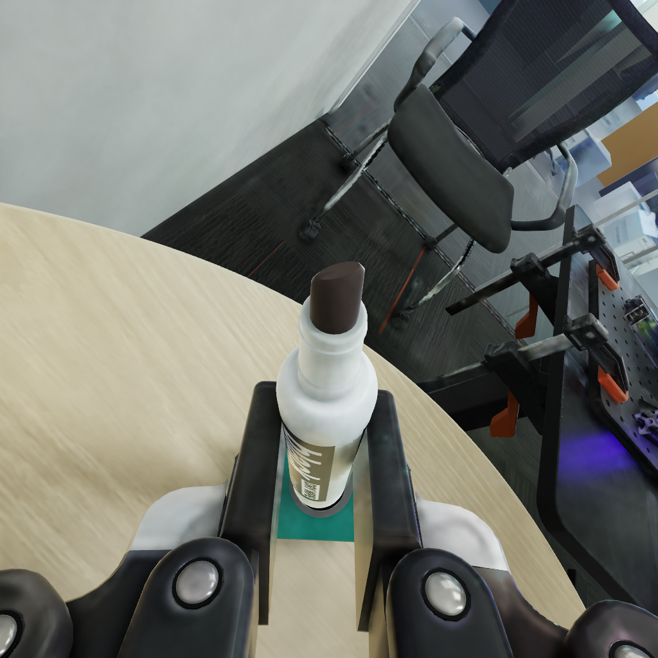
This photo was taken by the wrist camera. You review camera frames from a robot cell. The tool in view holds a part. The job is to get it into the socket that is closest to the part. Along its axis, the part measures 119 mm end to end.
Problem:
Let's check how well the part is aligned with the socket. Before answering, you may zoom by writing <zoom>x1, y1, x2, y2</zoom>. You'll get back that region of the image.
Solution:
<zoom>220, 400, 360, 540</zoom>
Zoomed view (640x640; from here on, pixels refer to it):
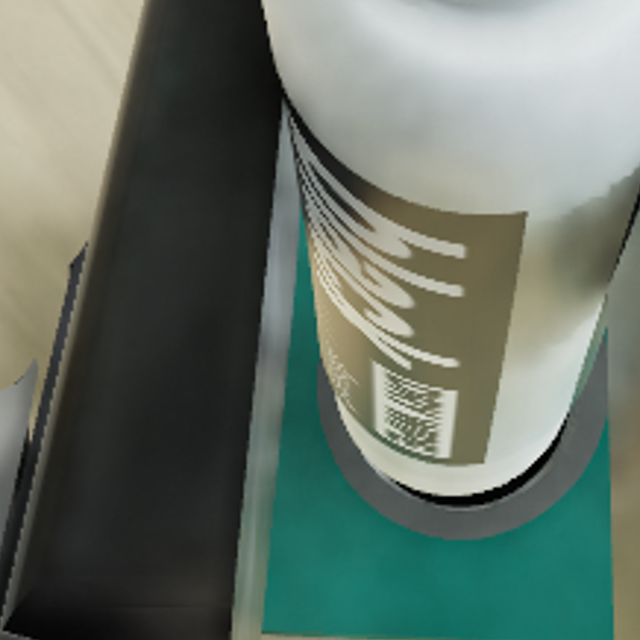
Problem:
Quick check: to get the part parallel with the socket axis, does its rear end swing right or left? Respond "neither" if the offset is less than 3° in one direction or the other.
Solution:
neither
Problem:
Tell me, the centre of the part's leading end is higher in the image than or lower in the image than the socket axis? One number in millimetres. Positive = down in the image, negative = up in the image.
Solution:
-0.2
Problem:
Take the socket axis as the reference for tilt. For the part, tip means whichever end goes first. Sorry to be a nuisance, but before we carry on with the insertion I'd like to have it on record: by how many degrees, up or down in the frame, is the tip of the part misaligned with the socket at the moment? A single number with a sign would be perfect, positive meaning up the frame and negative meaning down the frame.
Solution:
-7°
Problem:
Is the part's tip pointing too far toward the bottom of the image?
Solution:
Yes
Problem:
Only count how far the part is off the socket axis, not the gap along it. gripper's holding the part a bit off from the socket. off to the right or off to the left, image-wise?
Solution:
to the left
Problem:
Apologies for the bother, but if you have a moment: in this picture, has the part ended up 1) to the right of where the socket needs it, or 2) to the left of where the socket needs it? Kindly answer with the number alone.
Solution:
2
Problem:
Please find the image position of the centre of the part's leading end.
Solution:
(453, 367)
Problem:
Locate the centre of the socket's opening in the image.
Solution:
(464, 379)
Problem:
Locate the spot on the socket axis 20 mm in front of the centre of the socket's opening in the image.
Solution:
(465, 366)
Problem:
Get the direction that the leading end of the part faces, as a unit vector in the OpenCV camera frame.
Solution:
[-0.04, 0.50, 0.86]
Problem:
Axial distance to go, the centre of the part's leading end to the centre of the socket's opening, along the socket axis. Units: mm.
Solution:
Can't tell exactly from nearly end-on: probably 6 to 24 mm. A look from the side would settle it.
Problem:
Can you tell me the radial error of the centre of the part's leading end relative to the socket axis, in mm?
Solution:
0.9
